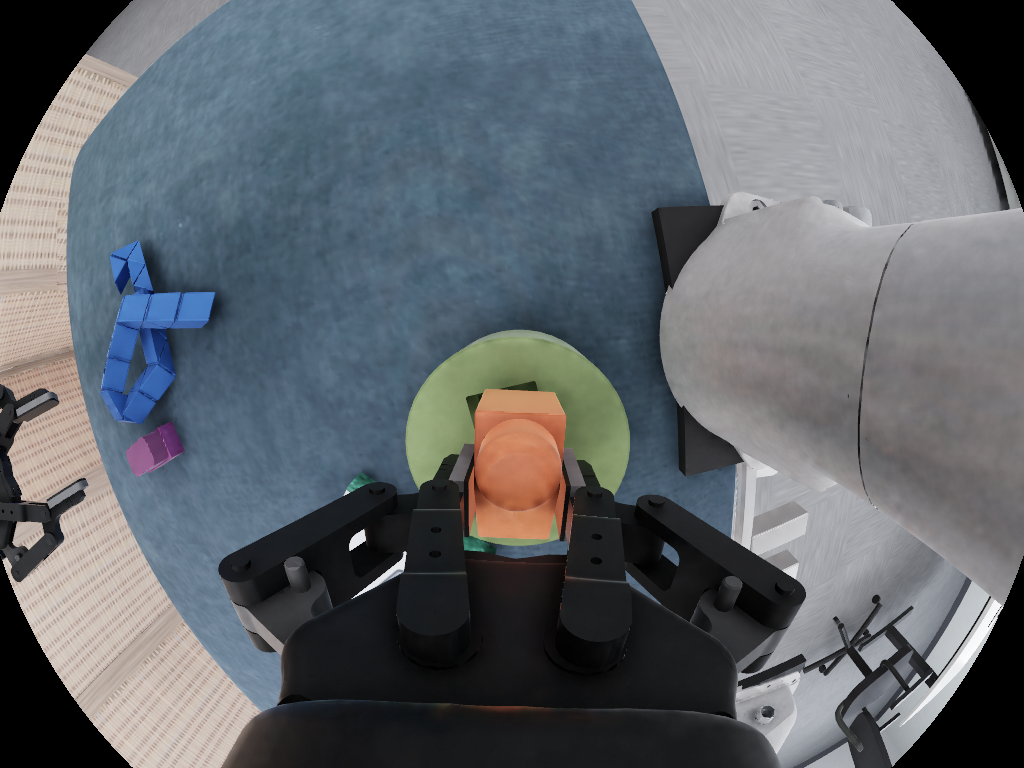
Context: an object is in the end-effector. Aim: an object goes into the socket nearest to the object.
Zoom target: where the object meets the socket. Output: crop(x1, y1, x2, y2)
crop(340, 370, 620, 650)
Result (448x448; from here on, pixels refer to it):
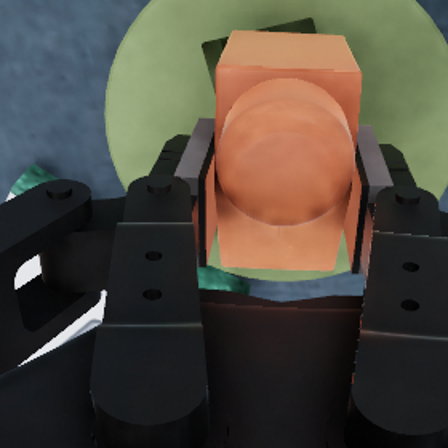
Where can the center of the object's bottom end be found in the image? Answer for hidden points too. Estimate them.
(284, 141)
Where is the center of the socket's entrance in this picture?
(283, 133)
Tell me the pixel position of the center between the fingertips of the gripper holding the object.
(283, 166)
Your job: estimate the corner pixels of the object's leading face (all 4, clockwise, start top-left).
(231, 29), (346, 34), (330, 238), (228, 233)
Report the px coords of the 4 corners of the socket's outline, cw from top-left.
(200, 43), (312, 16), (358, 212), (257, 233)
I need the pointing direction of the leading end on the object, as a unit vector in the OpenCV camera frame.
[0.03, -0.19, 0.98]
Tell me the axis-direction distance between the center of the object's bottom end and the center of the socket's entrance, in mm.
11.0 mm
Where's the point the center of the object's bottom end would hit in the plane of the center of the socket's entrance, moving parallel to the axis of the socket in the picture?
(284, 127)
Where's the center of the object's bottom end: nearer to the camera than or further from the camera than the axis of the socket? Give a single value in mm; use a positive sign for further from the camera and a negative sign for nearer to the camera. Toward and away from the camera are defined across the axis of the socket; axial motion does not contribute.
-2.0
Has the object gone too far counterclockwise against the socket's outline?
No
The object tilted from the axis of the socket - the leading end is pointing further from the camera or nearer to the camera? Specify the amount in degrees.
further, 1.0°
